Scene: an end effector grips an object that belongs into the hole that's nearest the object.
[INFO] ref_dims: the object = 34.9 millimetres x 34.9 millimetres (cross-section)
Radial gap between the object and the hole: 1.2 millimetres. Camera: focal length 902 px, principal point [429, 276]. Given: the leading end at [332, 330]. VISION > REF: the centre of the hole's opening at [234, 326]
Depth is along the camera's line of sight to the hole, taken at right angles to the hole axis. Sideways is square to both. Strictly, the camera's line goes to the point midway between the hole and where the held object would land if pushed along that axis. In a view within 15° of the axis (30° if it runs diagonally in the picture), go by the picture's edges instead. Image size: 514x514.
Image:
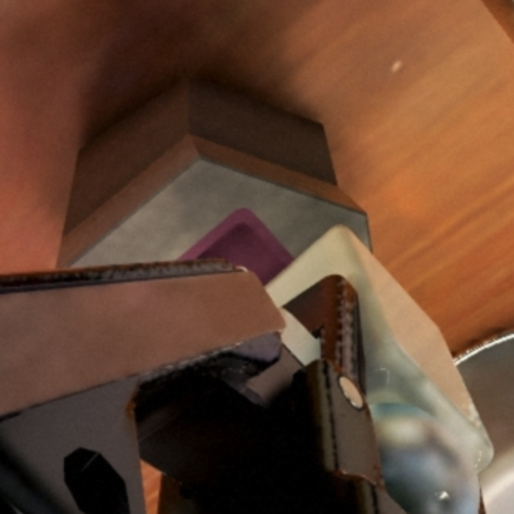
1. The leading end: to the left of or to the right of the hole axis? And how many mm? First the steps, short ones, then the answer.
Leading end at [332, 330], hole at [234, 326]
Gap along the axis ≈ 26.0 mm
Pushed straight in, it lands at [308, 292]
Its miss has a component of 81.6 px to the right
Scale that way ≈ 4.25 px/mm
Offset = 81.6 / 4.25 = 19.2 mm
=> 19.2 mm right
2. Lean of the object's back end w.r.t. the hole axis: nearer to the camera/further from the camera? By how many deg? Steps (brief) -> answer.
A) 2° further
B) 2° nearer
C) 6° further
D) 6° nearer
If it were straight, the object would be seen about 24° from end-on
It's seen about 22° from end-on
Its back end leans 24 - 22 = 2° nearer to the camera, so its leading end points further from the camera
=> B
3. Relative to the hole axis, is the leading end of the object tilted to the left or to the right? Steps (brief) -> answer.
Leading end at [332, 330]
50 mm back along its center line: [370, 438]
If it were straight, that would be at [397, 435]
The difference has a component of 25.5 px to the left
At about 6.14 px/mm, that's 25.5 / 6.14 = 4.2 mm
Its back end leans asin(4.2 / 50) = 5° that way, so its leading end points to the right
=> right
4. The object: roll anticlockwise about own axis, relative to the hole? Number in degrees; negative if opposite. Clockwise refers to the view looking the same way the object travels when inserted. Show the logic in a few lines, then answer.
Across its leading end, its midline runs from [271, 383] to [393, 276]
Matched to the hole, that would run from [269, 380] to [395, 279]
So it's rolled about 2° anticlockwise
=> 2
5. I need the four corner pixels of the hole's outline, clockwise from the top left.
[116, 324], [243, 218], [342, 328], [226, 427]
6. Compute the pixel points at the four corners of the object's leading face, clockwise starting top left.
[214, 328], [340, 218], [442, 331], [324, 434]
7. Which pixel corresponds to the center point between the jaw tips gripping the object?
[359, 383]
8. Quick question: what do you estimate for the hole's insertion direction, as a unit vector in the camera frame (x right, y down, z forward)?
[-0.31, -0.29, 0.90]
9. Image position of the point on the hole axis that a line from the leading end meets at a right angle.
[249, 368]
